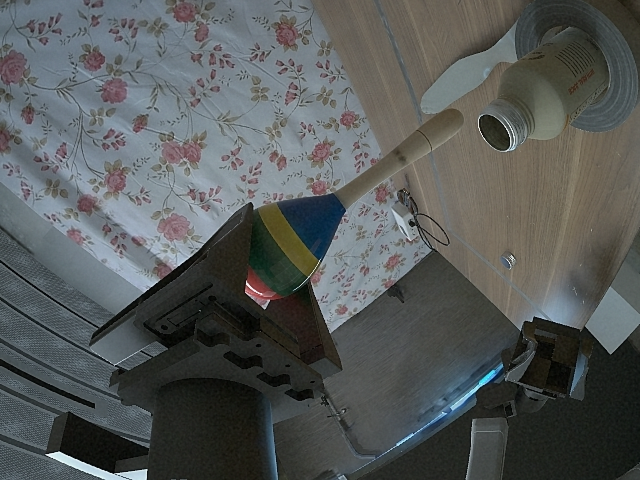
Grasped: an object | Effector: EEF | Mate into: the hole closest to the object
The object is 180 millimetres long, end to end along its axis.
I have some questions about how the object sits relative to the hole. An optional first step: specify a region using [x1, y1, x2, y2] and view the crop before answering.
[350, 10, 510, 170]
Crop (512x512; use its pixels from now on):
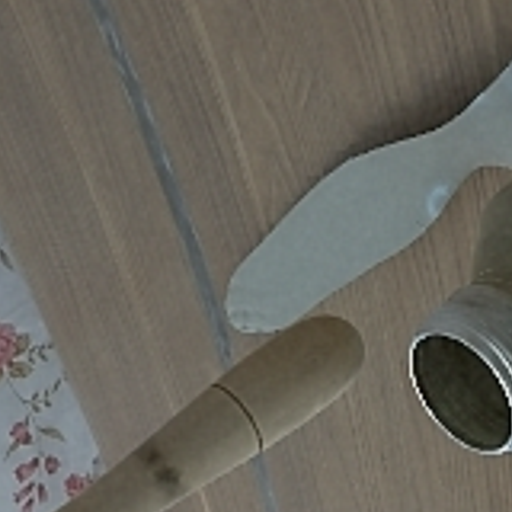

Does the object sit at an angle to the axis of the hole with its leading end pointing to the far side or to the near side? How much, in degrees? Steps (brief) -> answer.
If it were straight, the object would be seen about 57° from end-on
It's seen about 61° from end-on
Its tail end leans 61 - 57 = 4° to the far side, so its leading end points to the near side
Final answer: Near side, 4°

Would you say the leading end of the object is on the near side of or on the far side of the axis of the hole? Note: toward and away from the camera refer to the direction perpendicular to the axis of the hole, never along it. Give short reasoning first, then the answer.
Leading end at [354, 333], hole at [460, 393]
Gap along the axis ≈ 21.1 mm
Pushed straight in, it lands at [417, 287]
Its miss has a component of 29.3 px to the near side
Scale that way ≈ 2.58 px/mm
Offset = 29.3 / 2.58 = 11.4 mm
Final answer: Near side
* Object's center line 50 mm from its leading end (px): [173, 463]
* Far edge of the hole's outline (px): [430, 412]
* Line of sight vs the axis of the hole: 54°
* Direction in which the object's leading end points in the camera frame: [0.80, -0.59, -0.06]
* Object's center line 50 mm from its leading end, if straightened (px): [178, 460]
